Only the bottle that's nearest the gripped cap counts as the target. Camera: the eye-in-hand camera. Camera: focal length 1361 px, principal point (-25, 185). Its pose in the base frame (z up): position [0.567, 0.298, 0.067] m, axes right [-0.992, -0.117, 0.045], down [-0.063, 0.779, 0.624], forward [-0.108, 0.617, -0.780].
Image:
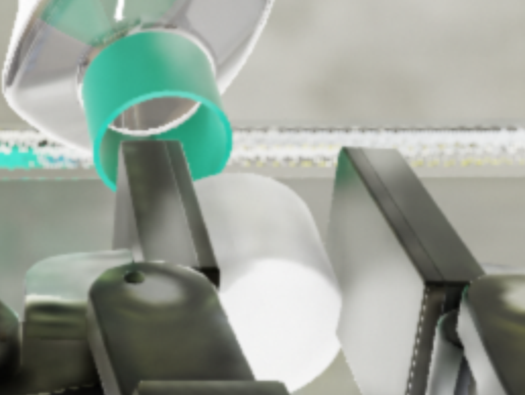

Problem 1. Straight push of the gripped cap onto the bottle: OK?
Not yet. Tilt the gripped cap's tail end 5° away from the camera, pivoting on its leading end. Shift the gripped cap 4.8 mm left and 1.8 mm toward the camera. Then push it straight on.
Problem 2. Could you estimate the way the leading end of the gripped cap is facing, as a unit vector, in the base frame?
[-0.03, 0.09, -1.00]
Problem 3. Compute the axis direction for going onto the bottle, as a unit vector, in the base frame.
[0.00, 0.00, -1.00]
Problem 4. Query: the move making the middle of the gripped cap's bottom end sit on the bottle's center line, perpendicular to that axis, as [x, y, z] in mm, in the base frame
[5.2, 0.3, 0.0]
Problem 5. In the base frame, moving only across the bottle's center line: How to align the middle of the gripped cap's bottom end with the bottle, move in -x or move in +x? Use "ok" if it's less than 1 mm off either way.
+x
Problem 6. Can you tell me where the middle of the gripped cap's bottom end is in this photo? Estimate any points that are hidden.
(226, 246)
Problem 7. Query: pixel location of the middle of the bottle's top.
(162, 148)
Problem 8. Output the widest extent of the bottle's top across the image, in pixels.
142 px
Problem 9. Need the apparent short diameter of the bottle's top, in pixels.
109 px
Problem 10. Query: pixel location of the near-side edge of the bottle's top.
(147, 93)
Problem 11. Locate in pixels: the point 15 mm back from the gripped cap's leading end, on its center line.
(248, 318)
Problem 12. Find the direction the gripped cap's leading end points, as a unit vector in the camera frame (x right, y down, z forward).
[-0.03, -0.55, 0.83]
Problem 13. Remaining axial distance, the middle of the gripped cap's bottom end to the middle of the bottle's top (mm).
21.2 mm
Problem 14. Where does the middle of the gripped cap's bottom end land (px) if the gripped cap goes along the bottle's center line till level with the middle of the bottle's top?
(198, 149)
